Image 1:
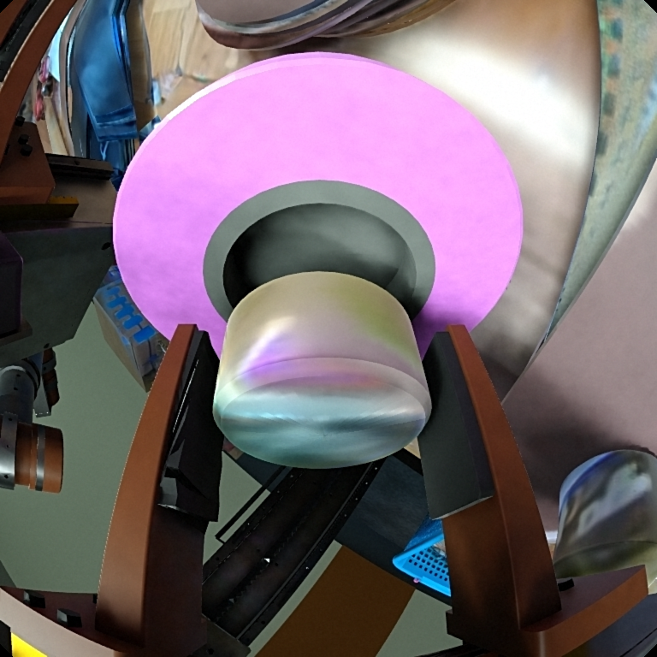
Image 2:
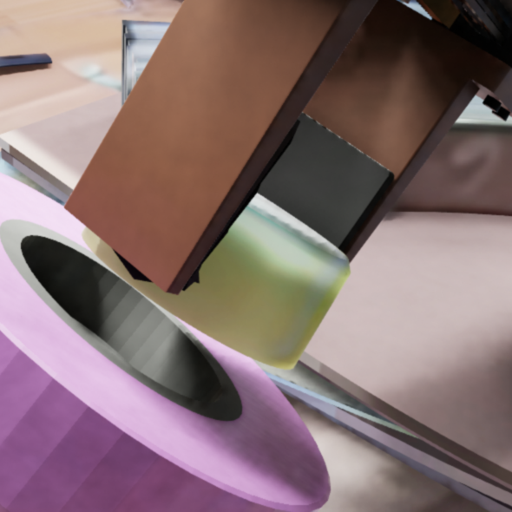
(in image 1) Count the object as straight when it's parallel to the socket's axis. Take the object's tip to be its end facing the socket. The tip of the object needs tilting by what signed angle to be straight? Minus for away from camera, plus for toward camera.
+7°

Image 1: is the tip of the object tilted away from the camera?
yes

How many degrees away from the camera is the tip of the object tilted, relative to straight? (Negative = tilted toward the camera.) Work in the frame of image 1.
7°

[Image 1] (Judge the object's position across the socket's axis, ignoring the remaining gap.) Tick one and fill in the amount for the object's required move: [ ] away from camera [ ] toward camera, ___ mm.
Toward camera, 8.7 mm

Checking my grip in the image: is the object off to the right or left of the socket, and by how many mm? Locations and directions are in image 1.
Left, 0.8 mm
